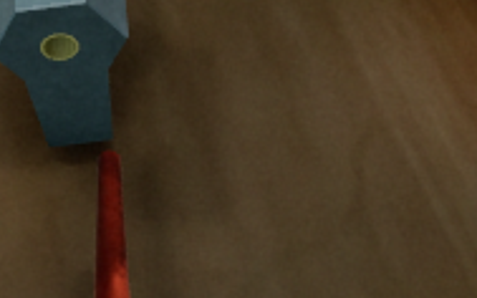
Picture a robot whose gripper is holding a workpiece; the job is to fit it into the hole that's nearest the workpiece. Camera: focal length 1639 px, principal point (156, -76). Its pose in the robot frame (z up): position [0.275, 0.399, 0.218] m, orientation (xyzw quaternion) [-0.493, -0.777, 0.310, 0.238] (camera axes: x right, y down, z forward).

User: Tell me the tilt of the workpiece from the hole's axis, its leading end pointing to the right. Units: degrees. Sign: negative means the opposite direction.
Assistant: 3

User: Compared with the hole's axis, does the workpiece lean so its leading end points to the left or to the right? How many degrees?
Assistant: right, 3 degrees

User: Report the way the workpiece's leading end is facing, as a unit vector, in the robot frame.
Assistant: [-0.87, -0.39, -0.29]

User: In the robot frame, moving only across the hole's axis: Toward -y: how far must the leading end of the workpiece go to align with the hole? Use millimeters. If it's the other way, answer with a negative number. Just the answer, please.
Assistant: 6

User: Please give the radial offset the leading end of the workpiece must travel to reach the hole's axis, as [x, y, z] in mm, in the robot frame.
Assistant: [3.2, -5.9, 1.8]

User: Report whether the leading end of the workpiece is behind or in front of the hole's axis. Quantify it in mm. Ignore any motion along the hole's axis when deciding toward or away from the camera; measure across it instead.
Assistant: behind, 2 mm

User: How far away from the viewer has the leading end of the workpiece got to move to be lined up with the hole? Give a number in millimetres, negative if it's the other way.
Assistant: -2

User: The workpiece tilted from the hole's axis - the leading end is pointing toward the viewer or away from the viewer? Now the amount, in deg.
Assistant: away, 17 degrees

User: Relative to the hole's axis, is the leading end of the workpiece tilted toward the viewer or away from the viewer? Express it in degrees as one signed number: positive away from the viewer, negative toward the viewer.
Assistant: 17

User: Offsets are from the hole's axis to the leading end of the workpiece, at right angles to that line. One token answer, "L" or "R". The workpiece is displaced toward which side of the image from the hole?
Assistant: R
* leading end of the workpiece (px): (109, 156)
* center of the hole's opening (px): (59, 47)
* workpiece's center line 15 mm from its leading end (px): (109, 219)
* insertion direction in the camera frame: [-0.08, -0.70, 0.71]
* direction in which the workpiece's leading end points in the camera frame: [-0.03, -0.46, 0.89]
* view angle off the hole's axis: 49 degrees
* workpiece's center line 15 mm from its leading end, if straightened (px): (115, 241)
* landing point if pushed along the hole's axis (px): (101, 54)
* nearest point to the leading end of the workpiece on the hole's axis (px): (64, 150)
